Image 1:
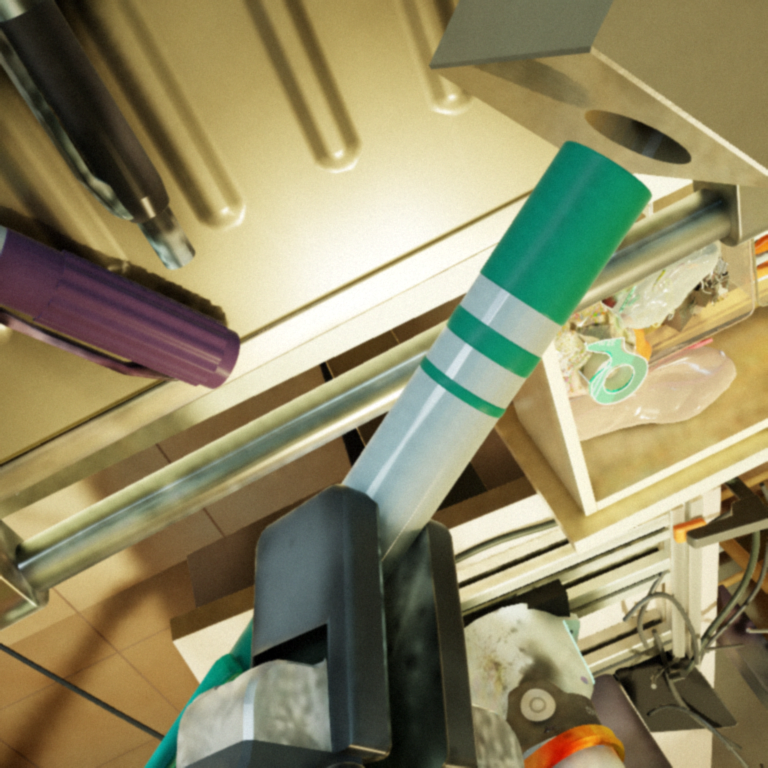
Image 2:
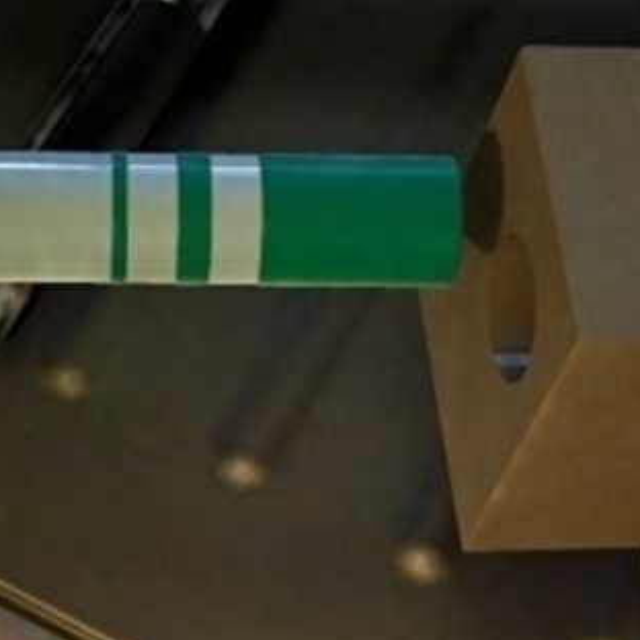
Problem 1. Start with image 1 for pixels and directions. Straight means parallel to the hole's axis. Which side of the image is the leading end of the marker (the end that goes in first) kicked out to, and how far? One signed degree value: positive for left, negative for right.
-7.5°

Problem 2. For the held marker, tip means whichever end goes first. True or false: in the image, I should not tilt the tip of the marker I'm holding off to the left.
False

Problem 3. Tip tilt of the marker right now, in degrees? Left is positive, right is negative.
-7.5°

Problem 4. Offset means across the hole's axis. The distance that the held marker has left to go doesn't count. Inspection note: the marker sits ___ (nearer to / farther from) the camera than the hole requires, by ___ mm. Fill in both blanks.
Nearer to, 9.9 mm

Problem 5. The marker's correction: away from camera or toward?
Away from the camera.

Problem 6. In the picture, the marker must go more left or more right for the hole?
More right

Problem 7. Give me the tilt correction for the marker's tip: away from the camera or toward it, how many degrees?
Away from the camera, 2.9°
